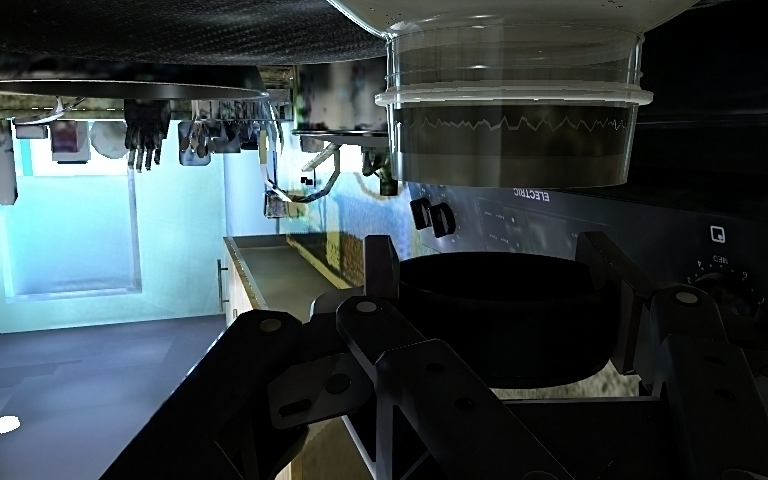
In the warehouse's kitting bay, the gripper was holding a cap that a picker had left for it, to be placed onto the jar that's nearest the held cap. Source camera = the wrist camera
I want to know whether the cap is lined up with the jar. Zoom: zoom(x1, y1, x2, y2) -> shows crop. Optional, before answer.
zoom(290, 70, 700, 480)
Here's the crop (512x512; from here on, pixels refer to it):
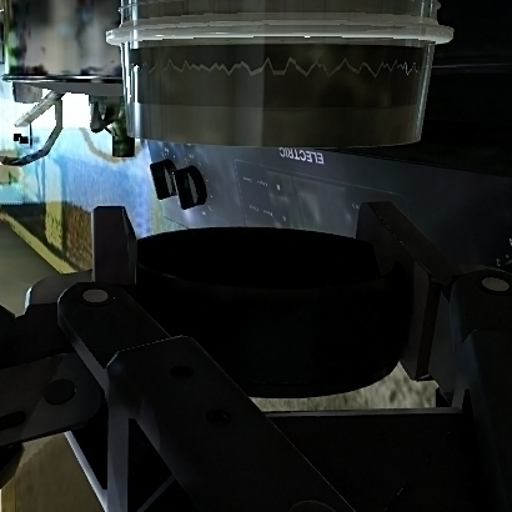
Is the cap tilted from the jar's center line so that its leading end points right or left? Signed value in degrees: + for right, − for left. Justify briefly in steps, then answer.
Leading end at (258, 252)
10 mm back along its center line: (257, 301)
If it were straight, that would be at (257, 301)
The difference has a component of 0.2 px right
At about 5.07 px/mm, that's 0.2 / 5.07 = 0.0 mm
Its rear end leans asin(0.0 / 10) = 0° that way
Final answer: 0
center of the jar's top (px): (268, 135)
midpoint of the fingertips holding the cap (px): (239, 242)
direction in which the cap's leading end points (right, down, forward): [0.00, -0.98, -0.17]
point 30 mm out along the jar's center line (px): (262, 304)
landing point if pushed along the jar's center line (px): (263, 128)
